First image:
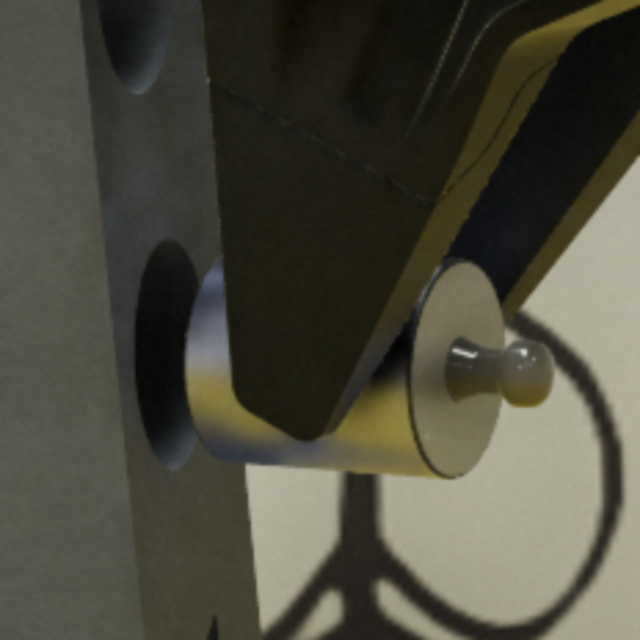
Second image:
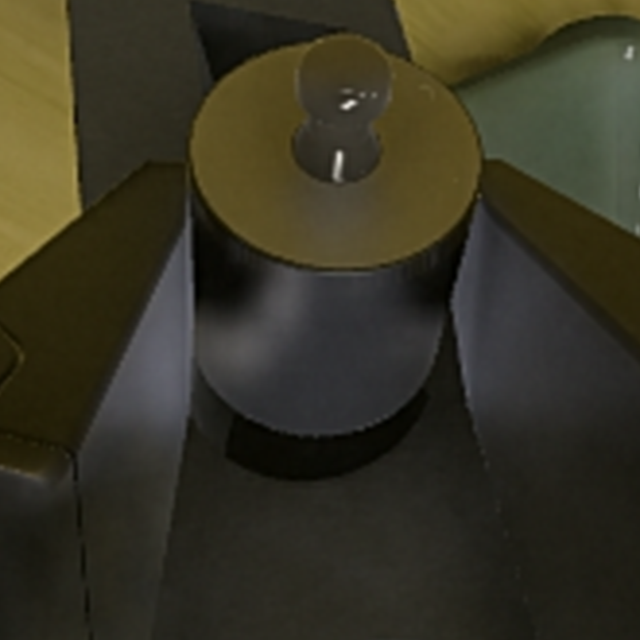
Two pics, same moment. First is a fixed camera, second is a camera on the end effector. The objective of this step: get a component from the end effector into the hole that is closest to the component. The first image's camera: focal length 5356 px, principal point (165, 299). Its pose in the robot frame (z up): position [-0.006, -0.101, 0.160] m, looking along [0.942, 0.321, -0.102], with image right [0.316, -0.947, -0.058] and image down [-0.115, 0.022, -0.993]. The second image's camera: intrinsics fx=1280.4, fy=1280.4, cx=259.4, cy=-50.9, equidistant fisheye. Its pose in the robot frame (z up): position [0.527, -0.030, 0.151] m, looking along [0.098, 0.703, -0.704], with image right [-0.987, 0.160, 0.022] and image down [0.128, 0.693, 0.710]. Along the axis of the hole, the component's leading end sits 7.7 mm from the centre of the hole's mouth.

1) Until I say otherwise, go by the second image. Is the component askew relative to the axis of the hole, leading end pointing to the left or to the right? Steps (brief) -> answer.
Leading end at (314, 327)
30 mm back along its center line: (339, 121)
If it were straight, that would be at (263, 142)
The difference has a component of 79.0 px to the right
At about 13.39 px/mm, that's 79.0 / 13.39 = 5.9 mm
Its tail end leans asin(5.9 / 30) = 11° that way, so its leading end points to the left
Answer: Left

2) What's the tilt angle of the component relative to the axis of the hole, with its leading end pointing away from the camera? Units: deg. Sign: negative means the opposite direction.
-1
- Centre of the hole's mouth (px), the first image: (171, 354)
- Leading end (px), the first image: (234, 354)
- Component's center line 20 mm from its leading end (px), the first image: (401, 365)
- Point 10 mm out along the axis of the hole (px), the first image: (259, 352)
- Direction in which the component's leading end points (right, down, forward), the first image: [-0.87, -0.05, 0.49]
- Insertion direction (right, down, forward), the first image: [-0.95, 0.02, 0.32]
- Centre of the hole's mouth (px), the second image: (308, 364)
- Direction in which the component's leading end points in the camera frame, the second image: [-0.03, 0.74, 0.67]
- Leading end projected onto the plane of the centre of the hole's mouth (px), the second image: (324, 362)
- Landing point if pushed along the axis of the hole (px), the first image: (167, 356)

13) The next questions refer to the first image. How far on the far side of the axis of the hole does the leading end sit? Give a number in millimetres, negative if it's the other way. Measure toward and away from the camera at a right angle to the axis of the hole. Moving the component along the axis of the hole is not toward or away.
-1.5

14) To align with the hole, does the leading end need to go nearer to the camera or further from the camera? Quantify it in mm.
1.5 mm further

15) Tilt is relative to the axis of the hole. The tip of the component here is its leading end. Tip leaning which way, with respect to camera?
Away from the camera.

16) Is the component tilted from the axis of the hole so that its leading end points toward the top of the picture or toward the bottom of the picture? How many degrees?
4° up

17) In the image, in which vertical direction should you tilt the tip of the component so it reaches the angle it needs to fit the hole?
Down
